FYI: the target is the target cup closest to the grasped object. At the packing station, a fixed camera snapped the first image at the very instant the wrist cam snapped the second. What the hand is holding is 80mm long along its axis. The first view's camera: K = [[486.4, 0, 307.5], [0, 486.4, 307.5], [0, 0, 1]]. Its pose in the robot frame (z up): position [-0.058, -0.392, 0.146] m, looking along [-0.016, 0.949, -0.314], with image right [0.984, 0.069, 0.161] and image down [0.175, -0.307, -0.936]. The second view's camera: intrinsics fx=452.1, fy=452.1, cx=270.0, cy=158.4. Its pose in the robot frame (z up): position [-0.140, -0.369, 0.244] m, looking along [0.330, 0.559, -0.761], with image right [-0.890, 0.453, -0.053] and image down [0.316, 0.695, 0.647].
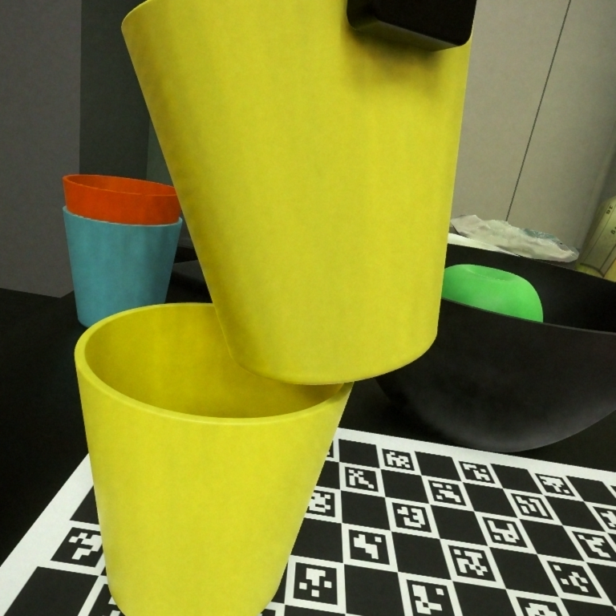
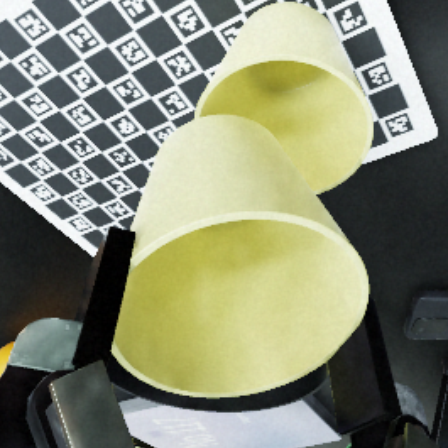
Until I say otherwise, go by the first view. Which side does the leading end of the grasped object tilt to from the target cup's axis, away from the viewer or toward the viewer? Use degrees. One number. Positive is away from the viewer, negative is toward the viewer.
+1
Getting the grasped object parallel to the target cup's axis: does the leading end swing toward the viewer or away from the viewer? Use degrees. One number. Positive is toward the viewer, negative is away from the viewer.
+1
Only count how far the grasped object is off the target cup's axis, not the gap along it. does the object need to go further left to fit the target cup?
yes
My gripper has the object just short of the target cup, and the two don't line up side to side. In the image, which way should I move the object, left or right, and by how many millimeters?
Left, 30 mm
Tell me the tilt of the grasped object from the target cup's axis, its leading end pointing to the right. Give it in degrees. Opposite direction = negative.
+16
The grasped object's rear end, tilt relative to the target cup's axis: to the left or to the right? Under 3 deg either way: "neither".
Left
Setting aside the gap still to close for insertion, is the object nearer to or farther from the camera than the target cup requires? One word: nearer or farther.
nearer
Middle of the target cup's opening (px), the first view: (223, 348)
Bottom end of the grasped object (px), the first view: (331, 338)
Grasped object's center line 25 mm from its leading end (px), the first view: (322, 252)
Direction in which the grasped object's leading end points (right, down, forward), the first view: [0.11, 0.94, 0.33]
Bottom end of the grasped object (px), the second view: (220, 171)
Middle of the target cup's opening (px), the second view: (282, 136)
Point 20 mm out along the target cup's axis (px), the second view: (281, 166)
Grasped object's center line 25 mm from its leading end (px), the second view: (225, 205)
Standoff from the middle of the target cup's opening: 9 mm
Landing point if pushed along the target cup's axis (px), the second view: (223, 158)
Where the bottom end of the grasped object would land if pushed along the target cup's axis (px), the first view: (326, 366)
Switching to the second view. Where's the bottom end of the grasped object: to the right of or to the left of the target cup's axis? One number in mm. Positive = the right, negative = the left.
-25
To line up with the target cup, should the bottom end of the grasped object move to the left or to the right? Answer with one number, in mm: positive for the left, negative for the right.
-25
